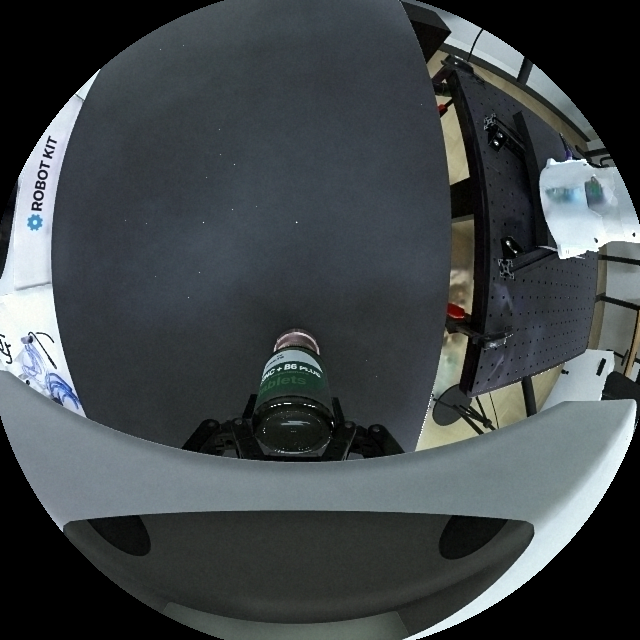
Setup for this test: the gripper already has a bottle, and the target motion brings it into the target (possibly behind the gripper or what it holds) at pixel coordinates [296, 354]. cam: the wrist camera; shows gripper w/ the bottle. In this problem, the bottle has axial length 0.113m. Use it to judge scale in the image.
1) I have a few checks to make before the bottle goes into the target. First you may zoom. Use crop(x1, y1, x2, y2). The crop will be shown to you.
crop(210, 310, 370, 470)
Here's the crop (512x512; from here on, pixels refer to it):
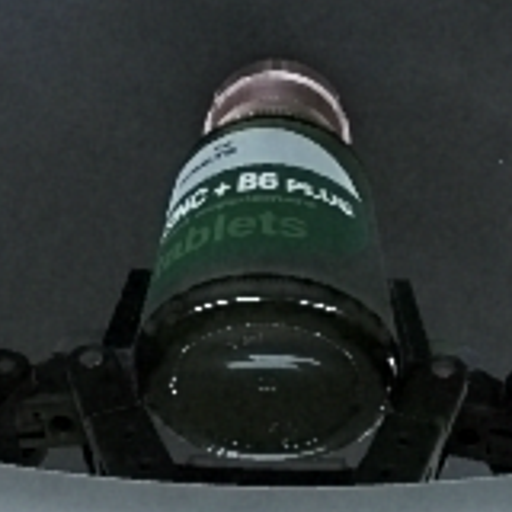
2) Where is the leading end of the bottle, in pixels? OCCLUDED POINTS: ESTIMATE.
[274, 157]
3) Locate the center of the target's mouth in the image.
[276, 141]
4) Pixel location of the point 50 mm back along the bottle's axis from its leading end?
[271, 237]
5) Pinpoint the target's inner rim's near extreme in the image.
[277, 77]
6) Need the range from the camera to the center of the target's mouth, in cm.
26.9 cm
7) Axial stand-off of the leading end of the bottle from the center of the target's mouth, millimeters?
Hard to tell at this size: probably 0 to 10 mm. A closer look would settle it.
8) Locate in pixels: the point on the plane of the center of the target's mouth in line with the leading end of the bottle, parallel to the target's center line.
[274, 152]
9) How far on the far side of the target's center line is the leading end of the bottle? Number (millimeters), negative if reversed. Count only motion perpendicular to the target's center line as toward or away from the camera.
4.2
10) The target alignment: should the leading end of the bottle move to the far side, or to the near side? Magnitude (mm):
Near side, 4.2 mm
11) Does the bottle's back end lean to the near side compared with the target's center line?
No
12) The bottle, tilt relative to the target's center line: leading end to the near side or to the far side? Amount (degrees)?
Near side, 6°
